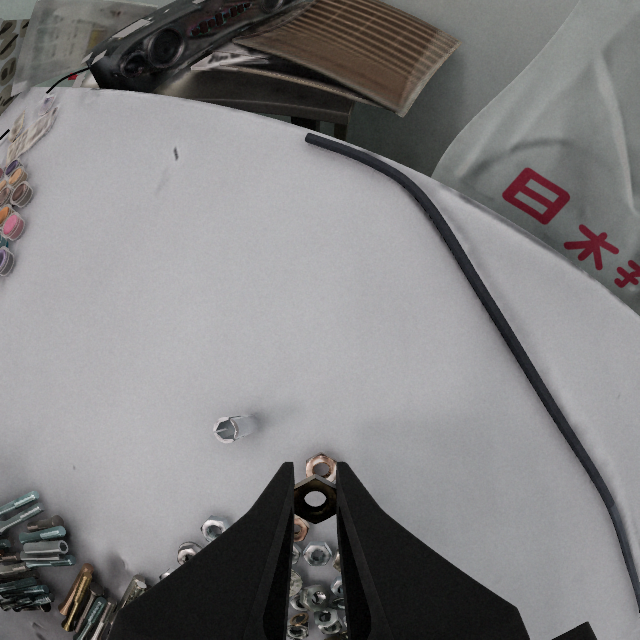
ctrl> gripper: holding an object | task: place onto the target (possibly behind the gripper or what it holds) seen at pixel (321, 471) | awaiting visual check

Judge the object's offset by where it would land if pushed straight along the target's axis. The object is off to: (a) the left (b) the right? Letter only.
a
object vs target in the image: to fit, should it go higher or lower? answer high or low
low
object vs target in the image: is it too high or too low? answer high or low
high
